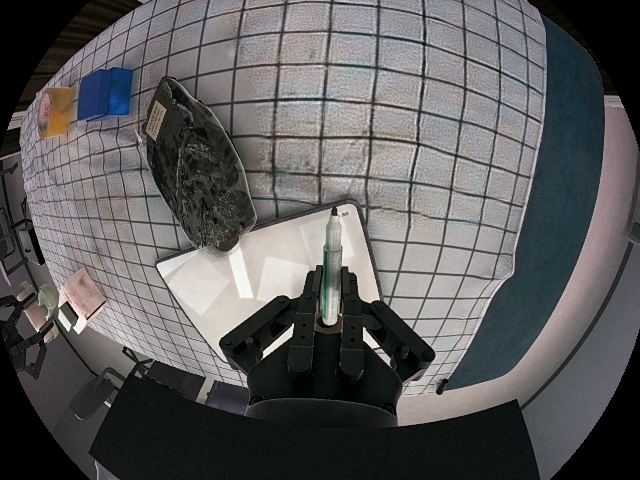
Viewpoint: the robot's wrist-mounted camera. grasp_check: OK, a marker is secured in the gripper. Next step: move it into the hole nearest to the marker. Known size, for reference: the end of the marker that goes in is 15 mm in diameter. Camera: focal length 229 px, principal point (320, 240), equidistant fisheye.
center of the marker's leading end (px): (329, 320)
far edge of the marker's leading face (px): (330, 314)
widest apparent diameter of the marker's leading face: 15 px
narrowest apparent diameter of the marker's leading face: 11 px
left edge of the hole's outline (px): (316, 320)
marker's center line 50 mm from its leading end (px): (331, 284)
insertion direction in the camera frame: [-0.09, 0.90, 0.42]
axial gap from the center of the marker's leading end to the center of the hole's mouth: 5 mm
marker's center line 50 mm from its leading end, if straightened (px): (336, 281)
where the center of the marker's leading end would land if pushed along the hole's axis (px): (329, 323)

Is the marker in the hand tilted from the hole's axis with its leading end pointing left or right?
right

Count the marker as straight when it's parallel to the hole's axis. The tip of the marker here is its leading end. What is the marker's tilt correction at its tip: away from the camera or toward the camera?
The tip needs 6° toward the camera.

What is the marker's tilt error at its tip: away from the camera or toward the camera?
The tip is off by 6° away from the camera.
